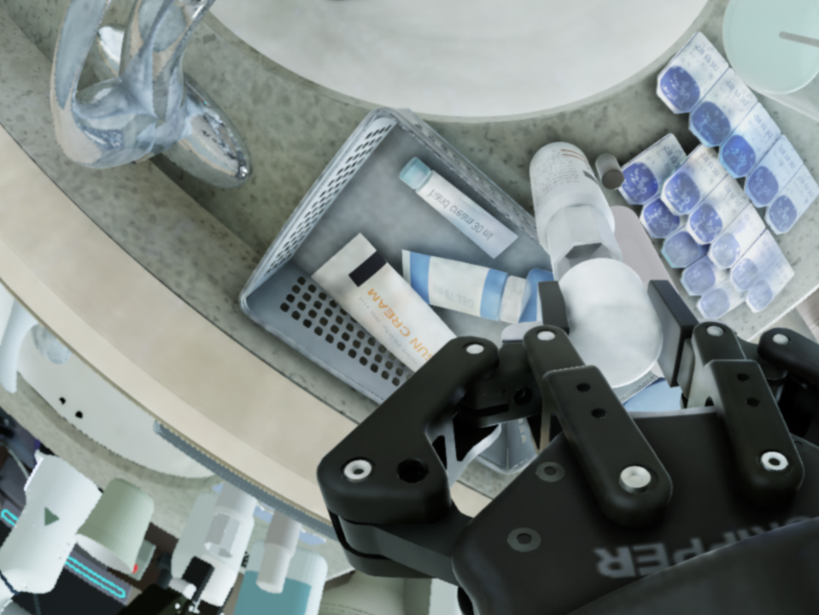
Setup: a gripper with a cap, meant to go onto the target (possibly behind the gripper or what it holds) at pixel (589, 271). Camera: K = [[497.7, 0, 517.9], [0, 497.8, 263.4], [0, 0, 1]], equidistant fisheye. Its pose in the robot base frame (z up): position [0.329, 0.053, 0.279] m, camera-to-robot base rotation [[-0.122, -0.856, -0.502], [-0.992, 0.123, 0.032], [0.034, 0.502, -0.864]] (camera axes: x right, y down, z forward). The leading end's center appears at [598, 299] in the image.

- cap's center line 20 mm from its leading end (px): [607, 325]
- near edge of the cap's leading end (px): [586, 258]
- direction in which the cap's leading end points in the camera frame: [0.00, -0.38, 0.93]
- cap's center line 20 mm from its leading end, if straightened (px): [608, 332]
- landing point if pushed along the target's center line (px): [593, 281]
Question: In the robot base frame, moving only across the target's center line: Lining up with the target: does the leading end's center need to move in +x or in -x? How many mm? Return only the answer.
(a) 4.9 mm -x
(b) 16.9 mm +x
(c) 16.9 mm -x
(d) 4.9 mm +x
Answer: d
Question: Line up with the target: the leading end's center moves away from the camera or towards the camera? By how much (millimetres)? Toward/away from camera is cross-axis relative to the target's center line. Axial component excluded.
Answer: 5.0 mm towards
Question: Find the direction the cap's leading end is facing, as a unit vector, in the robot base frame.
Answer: [-0.14, -0.02, -0.99]
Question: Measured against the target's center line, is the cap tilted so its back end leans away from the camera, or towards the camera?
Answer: towards
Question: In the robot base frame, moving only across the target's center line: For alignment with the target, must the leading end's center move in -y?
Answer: no
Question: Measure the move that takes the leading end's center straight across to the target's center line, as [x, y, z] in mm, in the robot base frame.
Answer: [4.9, 1.4, 0.0]
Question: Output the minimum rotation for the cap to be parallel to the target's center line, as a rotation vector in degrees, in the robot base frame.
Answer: [1, -8, 0]
